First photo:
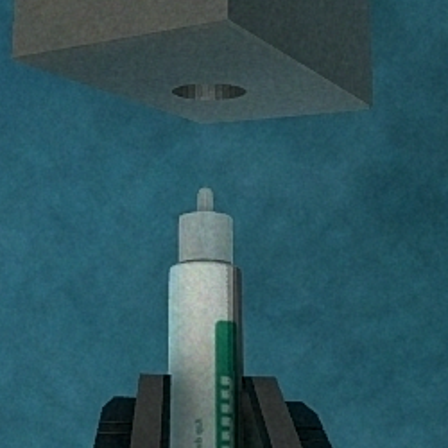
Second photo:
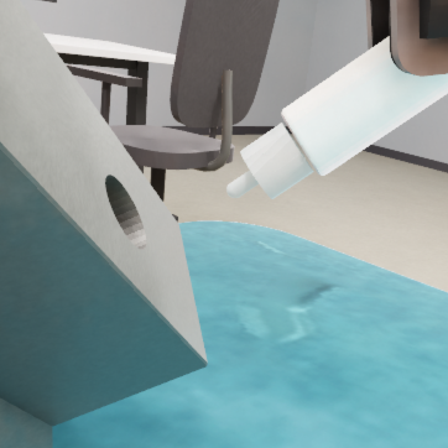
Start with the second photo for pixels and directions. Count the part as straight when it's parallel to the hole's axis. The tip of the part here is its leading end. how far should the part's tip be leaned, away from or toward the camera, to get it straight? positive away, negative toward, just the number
-2°

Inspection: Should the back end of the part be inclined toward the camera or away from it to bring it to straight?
The back end should be inclined 2° away from the camera.

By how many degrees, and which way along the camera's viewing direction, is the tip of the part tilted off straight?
2° away from the camera

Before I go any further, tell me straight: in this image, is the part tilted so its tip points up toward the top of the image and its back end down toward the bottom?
No

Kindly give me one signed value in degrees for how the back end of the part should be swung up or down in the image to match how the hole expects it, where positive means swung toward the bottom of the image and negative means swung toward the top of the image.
+11°

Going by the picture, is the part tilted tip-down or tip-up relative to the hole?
tip-down

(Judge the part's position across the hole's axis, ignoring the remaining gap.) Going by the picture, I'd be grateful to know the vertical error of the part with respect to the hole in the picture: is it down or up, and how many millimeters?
Down, 4.7 mm

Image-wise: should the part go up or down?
Up
